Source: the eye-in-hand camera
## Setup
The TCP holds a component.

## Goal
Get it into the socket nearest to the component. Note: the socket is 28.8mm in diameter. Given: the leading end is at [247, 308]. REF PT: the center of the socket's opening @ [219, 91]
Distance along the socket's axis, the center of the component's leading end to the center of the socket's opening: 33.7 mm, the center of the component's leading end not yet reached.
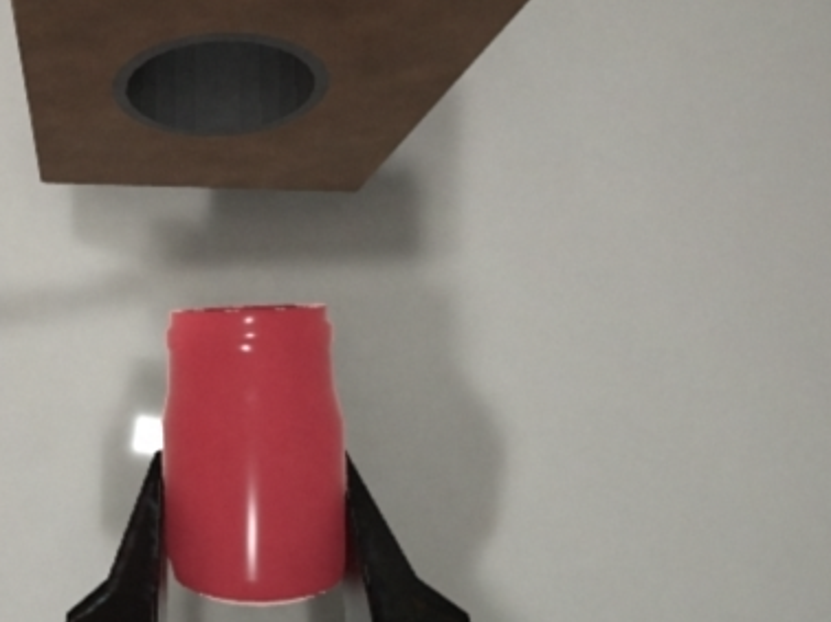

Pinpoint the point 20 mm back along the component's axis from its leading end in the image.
[252, 439]

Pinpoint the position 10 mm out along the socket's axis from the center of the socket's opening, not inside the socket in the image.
[219, 152]

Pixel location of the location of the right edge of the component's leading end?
[327, 304]

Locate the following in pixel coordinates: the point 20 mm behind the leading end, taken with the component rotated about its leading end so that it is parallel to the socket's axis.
[249, 441]

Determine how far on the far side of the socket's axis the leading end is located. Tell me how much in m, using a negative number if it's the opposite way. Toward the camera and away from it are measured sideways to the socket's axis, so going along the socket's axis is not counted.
0.003

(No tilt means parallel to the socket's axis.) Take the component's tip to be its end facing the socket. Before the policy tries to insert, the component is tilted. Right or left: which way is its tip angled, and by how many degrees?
Left, 2 degrees

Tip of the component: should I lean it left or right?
Right.

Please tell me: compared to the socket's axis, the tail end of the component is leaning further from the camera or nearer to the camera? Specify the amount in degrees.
14° further

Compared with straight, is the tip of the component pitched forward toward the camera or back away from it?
The tip is pitched forward toward the camera.

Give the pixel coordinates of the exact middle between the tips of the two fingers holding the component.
[247, 453]

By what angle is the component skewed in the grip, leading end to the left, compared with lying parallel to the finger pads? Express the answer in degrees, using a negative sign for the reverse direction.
1

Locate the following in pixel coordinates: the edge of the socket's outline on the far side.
[221, 131]

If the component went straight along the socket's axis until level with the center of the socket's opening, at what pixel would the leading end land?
[244, 99]

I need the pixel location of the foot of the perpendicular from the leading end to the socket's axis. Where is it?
[221, 303]

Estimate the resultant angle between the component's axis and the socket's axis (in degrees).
14
